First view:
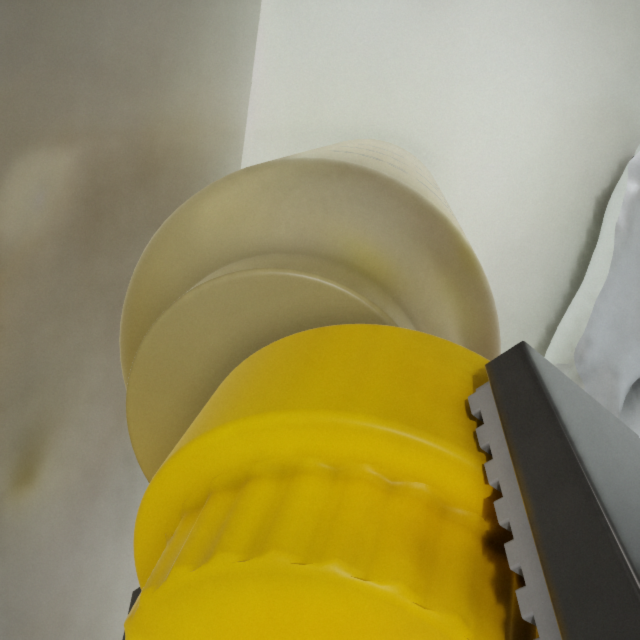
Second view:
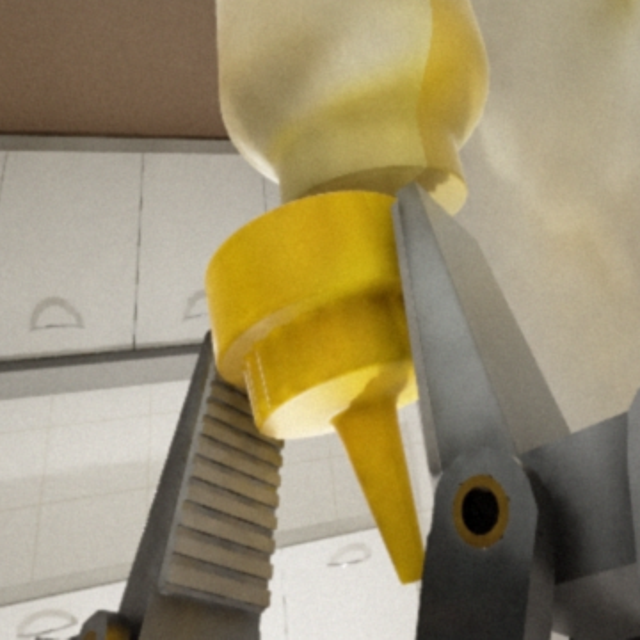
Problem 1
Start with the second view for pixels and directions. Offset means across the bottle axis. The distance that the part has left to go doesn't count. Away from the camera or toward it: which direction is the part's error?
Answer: Toward the camera.
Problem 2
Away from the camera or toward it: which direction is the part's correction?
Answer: Away from the camera.
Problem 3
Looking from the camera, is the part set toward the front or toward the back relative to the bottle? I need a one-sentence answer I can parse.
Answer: It is set toward the front.
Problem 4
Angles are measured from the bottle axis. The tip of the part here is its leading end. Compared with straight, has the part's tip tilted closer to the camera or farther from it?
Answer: Farther from the camera.
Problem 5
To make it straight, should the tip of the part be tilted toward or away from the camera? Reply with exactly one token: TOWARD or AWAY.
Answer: TOWARD
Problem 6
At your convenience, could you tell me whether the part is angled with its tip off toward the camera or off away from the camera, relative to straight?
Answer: Away
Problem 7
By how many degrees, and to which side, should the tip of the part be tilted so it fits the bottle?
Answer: 10° to the right
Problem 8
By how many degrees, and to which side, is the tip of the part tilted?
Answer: 10° to the left
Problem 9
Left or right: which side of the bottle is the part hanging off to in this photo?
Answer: left
